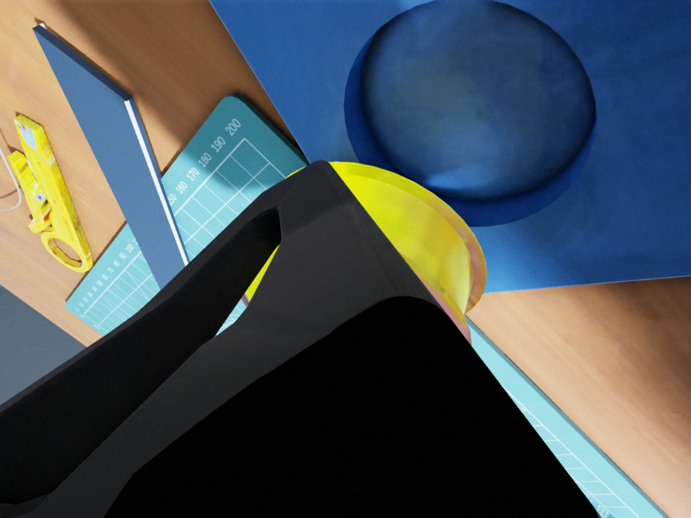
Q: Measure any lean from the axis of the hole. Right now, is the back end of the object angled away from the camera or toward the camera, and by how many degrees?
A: Away from the camera, 5 degrees
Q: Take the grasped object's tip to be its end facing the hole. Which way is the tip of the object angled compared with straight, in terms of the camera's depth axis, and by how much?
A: Toward the camera, 5°
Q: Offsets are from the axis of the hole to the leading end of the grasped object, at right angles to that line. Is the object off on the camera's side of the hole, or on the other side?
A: the other side
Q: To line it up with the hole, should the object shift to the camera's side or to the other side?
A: the camera's side
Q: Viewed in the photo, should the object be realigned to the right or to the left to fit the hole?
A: Right
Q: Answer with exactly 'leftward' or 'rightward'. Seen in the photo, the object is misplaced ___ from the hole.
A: leftward
